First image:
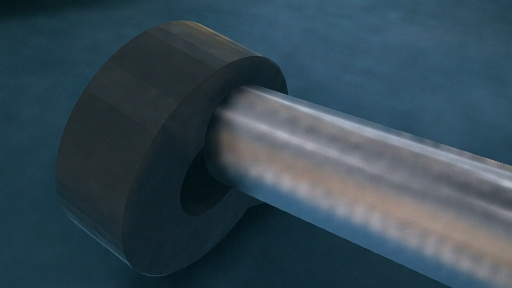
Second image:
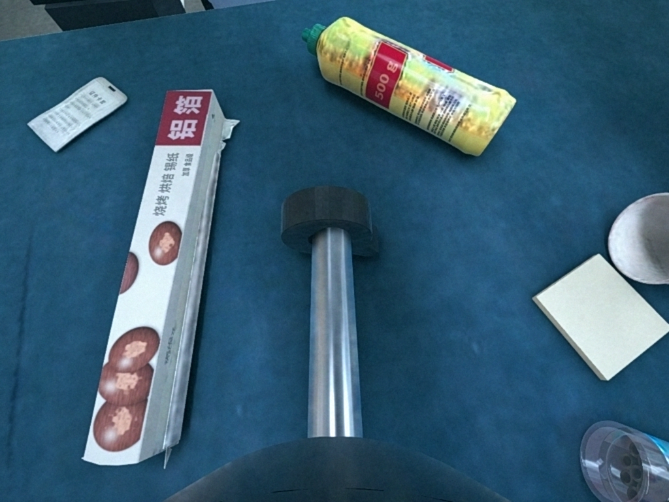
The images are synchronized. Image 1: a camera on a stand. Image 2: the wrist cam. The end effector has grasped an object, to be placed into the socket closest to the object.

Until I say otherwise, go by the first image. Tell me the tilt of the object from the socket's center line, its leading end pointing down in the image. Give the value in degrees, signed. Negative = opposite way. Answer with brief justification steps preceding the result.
Leading end at x=239, y=133
50 mm back along its center line: x=404, y=197
If it were straight, that would be at x=401, y=228
The difference has a component of 26.1 px up in the image
At about 4.31 px/mm, that's 26.1 / 4.31 = 6.1 mm
Its rear end leans asin(6.1 / 50) = 7° that way, so its leading end points down in the image
Answer: 7
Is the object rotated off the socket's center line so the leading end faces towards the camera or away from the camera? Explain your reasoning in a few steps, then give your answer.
If it were straight, the object would be seen about 63° from end-on
It's seen about 53° from end-on
Its rear end leans 63 - 53 = 10° towards the camera, so its leading end points away from the camera
Answer: Away
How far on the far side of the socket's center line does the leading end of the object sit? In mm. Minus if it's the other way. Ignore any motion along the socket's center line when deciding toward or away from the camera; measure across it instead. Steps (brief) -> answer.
The first image: leading end at x=239, y=133, socket at x=216, y=171
The second image: leading end at x=331, y=238, socket at x=326, y=239
Let g be the gap along the axis, d the offset away from the first image's camera, and s the offset downward in the first image
s ≈ -12.4 mm
In the first image it looks -0.1 mm out along the axis: 0.89 g + 0.46 d + 0.02 s = -0.1
In the second image it looks 3.4 mm across the axis (right is positive): 0.59 d - 0.8 s = 3.4
Solving: g = 5.9 mm, d = -11.1 mm
Answer: -11.1
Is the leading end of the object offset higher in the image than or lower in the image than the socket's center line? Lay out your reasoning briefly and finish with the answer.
Leading end at x=239, y=133, socket at x=216, y=171
Gap along the axis ≈ 5.7 mm
Pushed straight in, it lands at x=223, y=124
Its miss has a component of 43.6 px up in the image
Scale that way ≈ 3.53 px/mm
Offset = 43.6 / 3.53 = 12.4 mm
Answer: Higher
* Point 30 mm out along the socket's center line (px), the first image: x=299, y=223
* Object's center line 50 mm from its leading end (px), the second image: x=332, y=302
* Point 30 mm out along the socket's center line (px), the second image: x=327, y=276
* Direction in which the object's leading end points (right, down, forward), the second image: [-0.02, -0.84, 0.54]
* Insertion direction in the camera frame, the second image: [-0.03, -0.94, 0.34]
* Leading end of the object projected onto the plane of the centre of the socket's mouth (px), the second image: x=331, y=231
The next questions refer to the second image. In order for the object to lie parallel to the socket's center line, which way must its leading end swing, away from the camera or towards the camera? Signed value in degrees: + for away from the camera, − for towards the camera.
-13
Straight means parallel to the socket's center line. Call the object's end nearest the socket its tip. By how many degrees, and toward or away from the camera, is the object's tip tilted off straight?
13 degrees, away from the camera.
